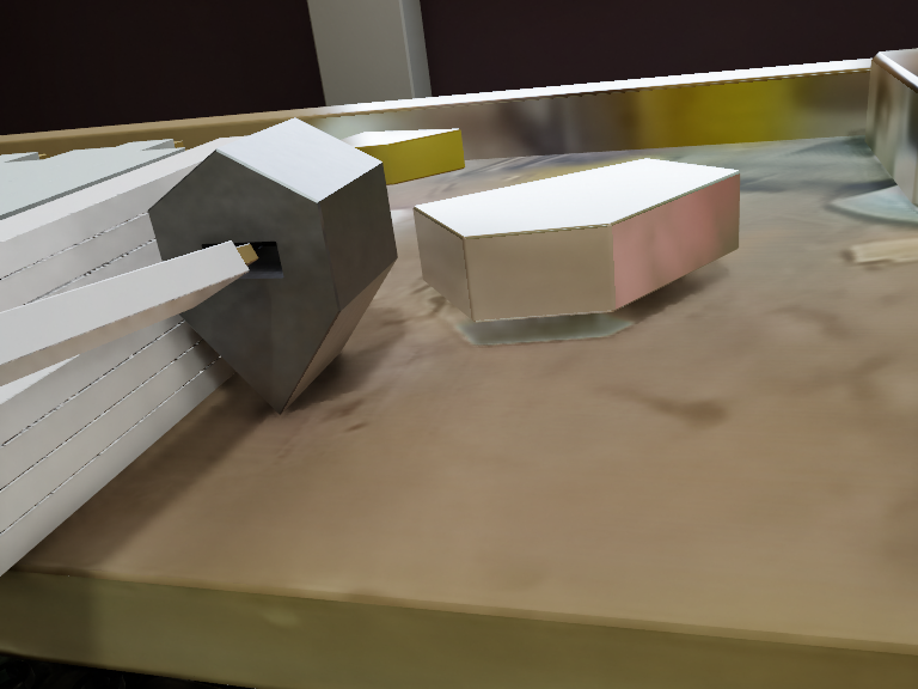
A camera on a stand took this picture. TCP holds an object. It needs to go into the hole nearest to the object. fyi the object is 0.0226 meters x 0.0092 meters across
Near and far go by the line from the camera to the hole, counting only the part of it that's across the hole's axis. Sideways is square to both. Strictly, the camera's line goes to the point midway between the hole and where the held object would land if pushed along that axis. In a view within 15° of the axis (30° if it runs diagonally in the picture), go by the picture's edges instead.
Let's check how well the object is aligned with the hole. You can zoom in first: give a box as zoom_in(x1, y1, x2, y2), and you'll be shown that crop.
zoom_in(0, 150, 340, 490)
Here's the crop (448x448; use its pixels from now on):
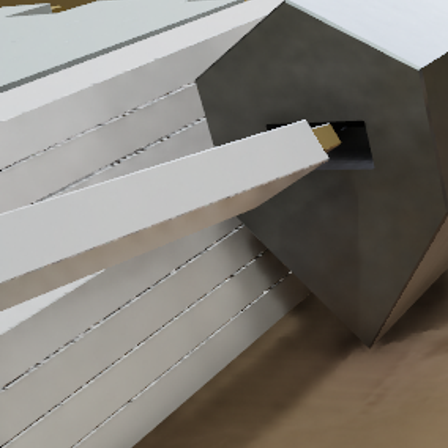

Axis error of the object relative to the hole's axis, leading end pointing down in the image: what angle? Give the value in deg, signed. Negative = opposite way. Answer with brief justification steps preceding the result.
Leading end at [298, 157]
50 mm back along its center line: [124, 220]
If it were straight, that would be at [142, 257]
The difference has a component of 40.7 px up in the image
At about 6.14 px/mm, that's 40.7 / 6.14 = 6.6 mm
Its back end leans asin(6.6 / 50) = 8° that way, so its leading end points down in the image
Answer: 8

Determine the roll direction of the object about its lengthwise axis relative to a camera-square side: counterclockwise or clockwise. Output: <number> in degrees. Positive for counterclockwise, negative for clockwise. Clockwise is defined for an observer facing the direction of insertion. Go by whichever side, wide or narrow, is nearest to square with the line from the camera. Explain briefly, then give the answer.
Across its leading end, its midline runs from [292, 147] to [304, 167]
Square to the camera, that would run from [294, 147] to [303, 168]
So it's rolled about 11° counterclockwise
Answer: 11

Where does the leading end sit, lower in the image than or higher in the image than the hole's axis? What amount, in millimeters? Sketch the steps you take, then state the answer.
Leading end at [298, 157], hole at [319, 146]
Gap along the axis ≈ 8.2 mm
Pushed straight in, it lands at [318, 145]
Its miss has a component of 1.7 px up in the image
Scale that way ≈ 4.75 px/mm
Offset = 1.7 / 4.75 = 0.4 mm
Answer: higher, 0.4 mm

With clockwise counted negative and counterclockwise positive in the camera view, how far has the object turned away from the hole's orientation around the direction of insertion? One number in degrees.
+27°

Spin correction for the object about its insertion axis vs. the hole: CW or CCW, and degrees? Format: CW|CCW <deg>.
CW 27
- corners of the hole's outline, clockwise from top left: [265, 124], [364, 120], [374, 168], [277, 170]
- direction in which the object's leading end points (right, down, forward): [0.33, -0.29, 0.90]
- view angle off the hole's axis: 37°
